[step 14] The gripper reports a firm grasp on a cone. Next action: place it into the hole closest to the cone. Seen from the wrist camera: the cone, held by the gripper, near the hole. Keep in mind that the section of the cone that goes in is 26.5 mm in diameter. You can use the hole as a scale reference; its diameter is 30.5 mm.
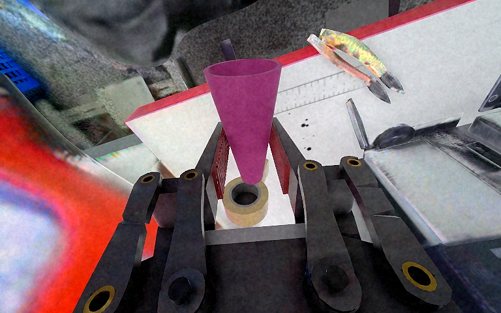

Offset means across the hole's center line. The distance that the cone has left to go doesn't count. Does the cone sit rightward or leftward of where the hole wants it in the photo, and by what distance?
Rightward, 9.3 mm

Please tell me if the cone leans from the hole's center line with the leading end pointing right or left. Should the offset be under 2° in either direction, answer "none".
none

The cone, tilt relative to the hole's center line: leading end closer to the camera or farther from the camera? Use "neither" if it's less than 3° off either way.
neither

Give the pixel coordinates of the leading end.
[252, 176]

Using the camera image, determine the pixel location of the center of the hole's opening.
[244, 193]

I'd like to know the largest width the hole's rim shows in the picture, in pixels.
27 px

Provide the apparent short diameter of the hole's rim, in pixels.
22 px

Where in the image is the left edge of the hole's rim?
[231, 194]

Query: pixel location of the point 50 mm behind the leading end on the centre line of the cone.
[247, 134]

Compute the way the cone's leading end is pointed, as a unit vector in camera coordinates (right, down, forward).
[0.07, 0.77, 0.63]

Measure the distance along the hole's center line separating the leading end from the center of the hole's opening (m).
0.0268 m
